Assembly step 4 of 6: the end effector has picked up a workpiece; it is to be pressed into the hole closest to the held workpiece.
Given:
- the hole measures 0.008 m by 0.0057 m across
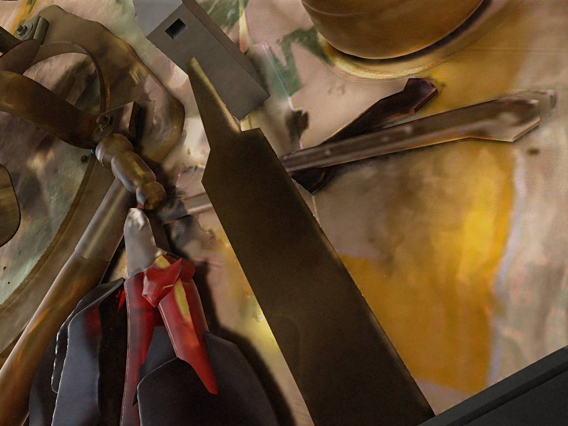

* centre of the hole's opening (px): (176, 29)
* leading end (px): (192, 64)
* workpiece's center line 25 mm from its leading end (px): (209, 101)
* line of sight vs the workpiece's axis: 34 degrees
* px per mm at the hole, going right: 2.4
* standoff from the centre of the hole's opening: 18.9 mm
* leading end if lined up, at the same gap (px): (187, 54)
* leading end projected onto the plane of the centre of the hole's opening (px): (181, 38)
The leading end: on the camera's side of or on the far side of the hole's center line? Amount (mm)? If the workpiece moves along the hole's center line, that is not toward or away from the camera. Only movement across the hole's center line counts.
4.7 mm to the far side
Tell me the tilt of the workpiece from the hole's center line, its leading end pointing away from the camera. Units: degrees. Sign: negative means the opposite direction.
1
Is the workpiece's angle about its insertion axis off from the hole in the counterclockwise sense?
No.
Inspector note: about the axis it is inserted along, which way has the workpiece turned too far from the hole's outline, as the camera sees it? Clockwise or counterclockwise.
clockwise
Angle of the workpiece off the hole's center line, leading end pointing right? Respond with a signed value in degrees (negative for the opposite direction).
-1
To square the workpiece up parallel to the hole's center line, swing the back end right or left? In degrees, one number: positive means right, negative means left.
-1
